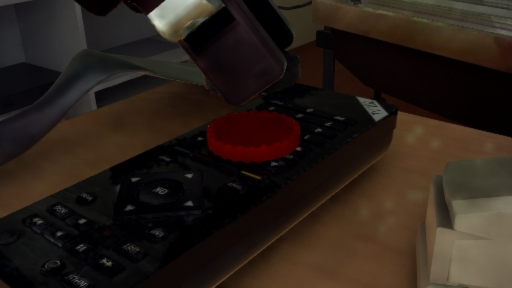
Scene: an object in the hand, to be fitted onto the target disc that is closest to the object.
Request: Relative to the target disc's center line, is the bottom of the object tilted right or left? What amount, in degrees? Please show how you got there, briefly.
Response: Bottom at [252, 80]
10 mm back along its center line: [249, 52]
If it were straight, that would be at [251, 51]
The difference has a component of 2.1 px left
At about 3.0 px/mm, that's 2.1 / 3.0 = 0.7 mm
Its back end leans asin(0.7 / 10) = 4° that way, so its bottom points right
=> right, 4°
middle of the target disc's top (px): [253, 126]
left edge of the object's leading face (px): [204, 84]
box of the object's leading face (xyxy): [204, 64, 300, 98]
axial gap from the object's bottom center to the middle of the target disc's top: 17.2 mm
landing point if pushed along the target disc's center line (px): [253, 126]
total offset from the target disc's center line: 0.4 mm
